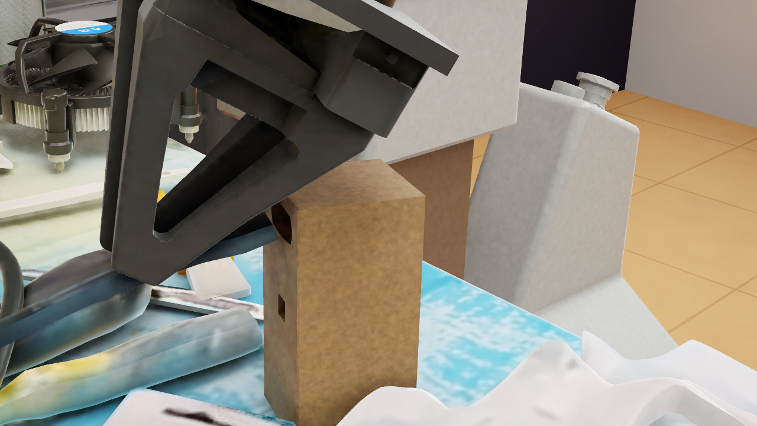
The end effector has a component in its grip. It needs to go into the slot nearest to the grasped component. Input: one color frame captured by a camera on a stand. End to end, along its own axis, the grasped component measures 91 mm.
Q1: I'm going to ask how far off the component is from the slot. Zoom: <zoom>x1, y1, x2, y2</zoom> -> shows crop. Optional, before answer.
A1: <zoom>70, 90, 380, 400</zoom>
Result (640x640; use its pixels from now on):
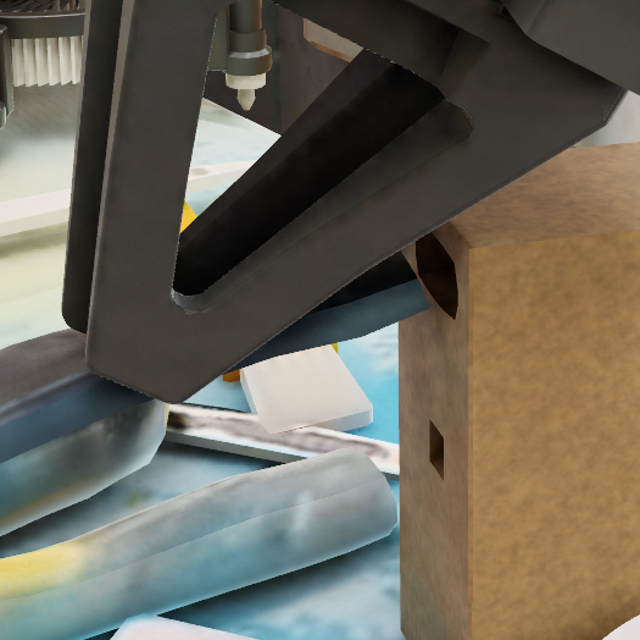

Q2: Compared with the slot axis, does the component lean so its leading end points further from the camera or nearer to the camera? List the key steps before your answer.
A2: If it were straight, the component would be seen about 75° from end-on
It's seen about 88° from end-on
Its tail end leans 88 - 75 = 13° further from the camera, so its leading end points nearer to the camera
Final answer: Nearer

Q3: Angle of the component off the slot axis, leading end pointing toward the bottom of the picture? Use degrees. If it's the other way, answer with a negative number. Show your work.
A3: Leading end at (413, 274)
50 mm back along its center line: (81, 413)
If it were straight, that would be at (56, 315)
The difference has a component of 102.2 px toward the bottom of the picture
At about 7.31 px/mm, that's 102.2 / 7.31 = 14.0 mm
Its tail end leans asin(14.0 / 50) = 16° that way, so its leading end points toward the top of the picture
Final answer: -16

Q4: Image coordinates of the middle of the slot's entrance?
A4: (436, 269)

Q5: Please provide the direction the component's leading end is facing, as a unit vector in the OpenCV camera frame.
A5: [0.91, -0.39, 0.13]

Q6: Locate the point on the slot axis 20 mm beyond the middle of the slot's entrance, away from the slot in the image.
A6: (299, 285)

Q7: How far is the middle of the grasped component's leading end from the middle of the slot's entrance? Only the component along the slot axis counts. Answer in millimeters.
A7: 3.5 mm

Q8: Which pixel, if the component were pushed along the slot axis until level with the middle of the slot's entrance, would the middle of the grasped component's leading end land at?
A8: (437, 271)

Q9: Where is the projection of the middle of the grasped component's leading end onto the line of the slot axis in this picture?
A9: (412, 272)
